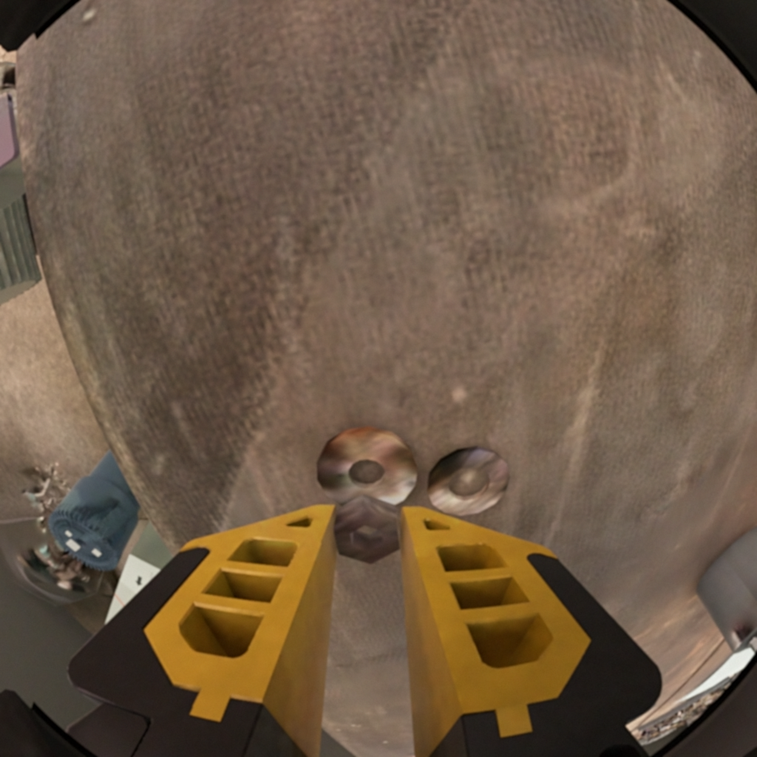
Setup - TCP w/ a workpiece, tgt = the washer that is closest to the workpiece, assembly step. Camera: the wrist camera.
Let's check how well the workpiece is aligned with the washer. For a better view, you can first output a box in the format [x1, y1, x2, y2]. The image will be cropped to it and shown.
[250, 400, 450, 600]
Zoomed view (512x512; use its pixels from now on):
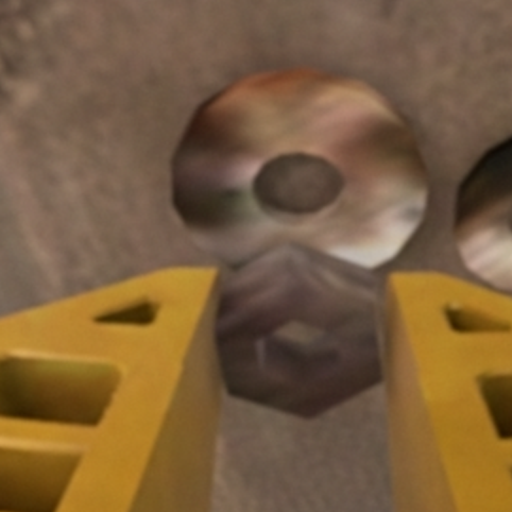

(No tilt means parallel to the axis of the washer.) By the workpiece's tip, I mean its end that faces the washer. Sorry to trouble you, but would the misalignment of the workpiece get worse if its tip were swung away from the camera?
Yes

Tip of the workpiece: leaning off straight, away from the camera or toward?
Away

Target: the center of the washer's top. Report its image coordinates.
[298, 190]

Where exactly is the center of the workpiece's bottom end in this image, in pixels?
[300, 310]

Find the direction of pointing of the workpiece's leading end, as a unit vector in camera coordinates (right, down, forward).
[-0.01, -0.31, 0.95]

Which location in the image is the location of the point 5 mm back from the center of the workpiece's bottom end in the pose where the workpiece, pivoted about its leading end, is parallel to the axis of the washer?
[300, 346]

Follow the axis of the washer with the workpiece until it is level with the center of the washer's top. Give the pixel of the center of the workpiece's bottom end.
[299, 193]

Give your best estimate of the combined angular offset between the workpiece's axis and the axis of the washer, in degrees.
5.2
